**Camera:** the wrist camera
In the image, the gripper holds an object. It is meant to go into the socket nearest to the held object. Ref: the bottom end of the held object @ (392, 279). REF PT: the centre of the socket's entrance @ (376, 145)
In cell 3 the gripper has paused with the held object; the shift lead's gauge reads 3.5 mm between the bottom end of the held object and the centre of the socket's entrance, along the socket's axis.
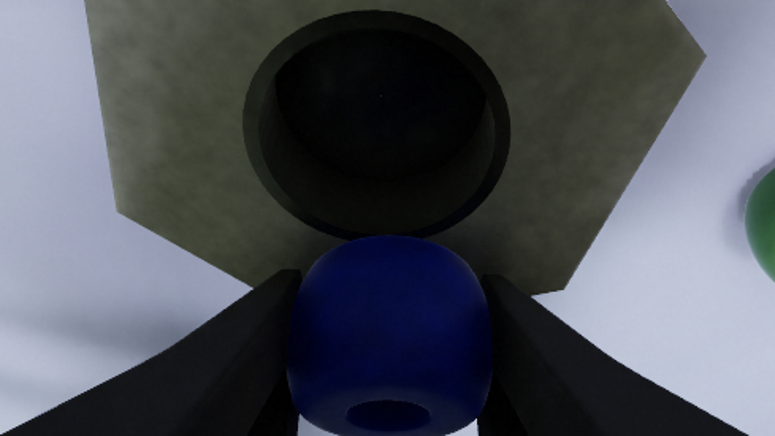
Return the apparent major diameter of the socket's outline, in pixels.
238
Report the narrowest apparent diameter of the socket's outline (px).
204
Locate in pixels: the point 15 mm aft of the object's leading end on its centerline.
(389, 372)
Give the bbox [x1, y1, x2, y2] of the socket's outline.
[259, 28, 494, 234]
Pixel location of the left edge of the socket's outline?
(258, 138)
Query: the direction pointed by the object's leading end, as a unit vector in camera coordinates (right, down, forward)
[0.01, -0.84, 0.54]
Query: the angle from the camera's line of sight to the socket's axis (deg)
33
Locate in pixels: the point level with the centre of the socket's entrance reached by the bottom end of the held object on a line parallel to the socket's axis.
(392, 263)
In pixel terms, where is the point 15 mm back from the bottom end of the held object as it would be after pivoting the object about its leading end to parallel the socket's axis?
(388, 361)
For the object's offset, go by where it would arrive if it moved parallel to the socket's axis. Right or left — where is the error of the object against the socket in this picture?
Right
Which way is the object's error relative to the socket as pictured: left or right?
Right
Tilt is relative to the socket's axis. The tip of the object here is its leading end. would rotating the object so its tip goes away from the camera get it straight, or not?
yes
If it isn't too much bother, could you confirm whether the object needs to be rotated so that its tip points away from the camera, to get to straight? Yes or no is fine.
Yes
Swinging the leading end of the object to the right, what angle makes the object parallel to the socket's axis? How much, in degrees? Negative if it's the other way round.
1
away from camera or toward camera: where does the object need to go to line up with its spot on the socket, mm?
toward camera, 20.6 mm
